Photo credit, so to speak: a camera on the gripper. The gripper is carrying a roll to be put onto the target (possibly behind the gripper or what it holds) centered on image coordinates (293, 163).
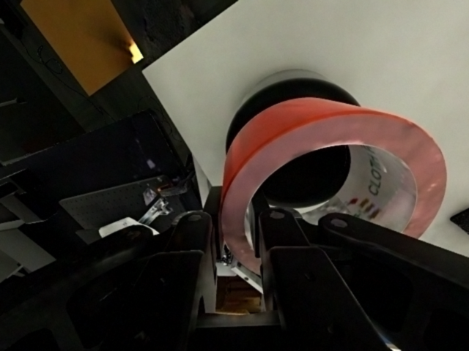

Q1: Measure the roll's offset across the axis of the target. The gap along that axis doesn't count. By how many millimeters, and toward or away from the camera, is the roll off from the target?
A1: 2.0 mm toward the camera.
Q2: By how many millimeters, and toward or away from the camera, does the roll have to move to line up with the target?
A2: 2.0 mm away from the camera.
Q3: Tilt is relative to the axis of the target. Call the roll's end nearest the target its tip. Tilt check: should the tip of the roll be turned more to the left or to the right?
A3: right
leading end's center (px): [294, 173]
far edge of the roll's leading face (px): [303, 223]
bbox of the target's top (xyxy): [243, 110, 351, 202]
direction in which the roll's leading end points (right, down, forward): [-0.01, -0.48, 0.88]
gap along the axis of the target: 19.8 mm
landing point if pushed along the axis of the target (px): [292, 160]
